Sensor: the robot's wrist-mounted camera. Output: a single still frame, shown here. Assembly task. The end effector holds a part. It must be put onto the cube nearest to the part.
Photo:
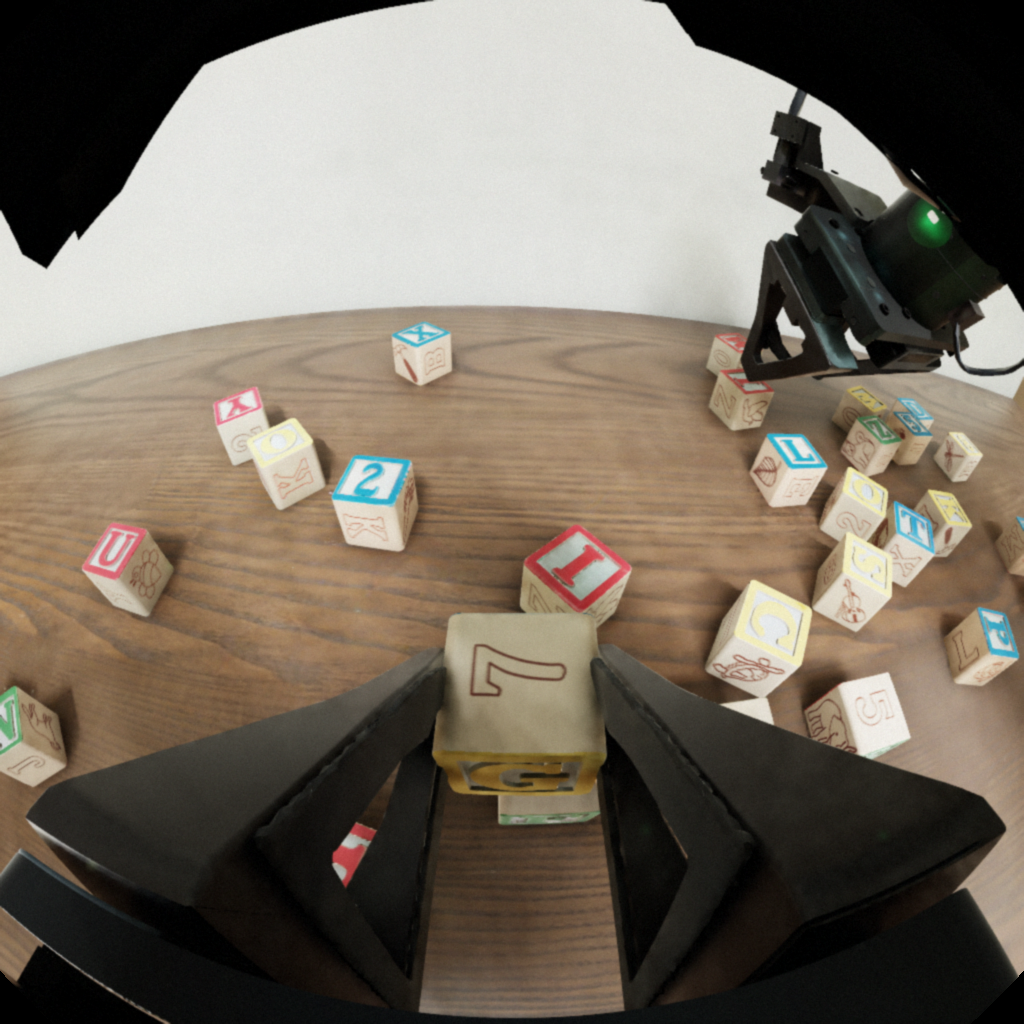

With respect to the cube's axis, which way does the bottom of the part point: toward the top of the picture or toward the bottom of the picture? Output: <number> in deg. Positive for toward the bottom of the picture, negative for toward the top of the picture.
5
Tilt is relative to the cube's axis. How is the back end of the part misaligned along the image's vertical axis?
Tilted up
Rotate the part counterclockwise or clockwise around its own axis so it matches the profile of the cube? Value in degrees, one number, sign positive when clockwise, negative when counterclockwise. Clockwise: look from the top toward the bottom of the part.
-2
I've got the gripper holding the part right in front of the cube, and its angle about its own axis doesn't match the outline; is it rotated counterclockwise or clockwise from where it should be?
It's rotated 2° clockwise from where it should be.
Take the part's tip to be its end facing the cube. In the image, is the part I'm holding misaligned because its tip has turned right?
Yes
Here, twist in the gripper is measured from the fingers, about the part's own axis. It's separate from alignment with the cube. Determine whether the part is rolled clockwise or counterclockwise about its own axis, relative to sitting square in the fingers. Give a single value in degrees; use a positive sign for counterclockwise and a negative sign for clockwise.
-1
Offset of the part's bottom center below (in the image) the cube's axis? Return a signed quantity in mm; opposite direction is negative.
-1
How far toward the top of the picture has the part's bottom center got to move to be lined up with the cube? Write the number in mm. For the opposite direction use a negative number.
-1
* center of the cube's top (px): [551, 765]
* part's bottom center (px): [523, 735]
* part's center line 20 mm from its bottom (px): [521, 701]
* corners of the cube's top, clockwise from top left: [500, 717], [595, 715], [604, 811], [501, 816]
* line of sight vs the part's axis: 21°
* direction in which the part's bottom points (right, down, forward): [0.04, 0.74, 0.67]
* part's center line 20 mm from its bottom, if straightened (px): [528, 708]
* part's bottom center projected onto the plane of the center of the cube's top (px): [517, 760]
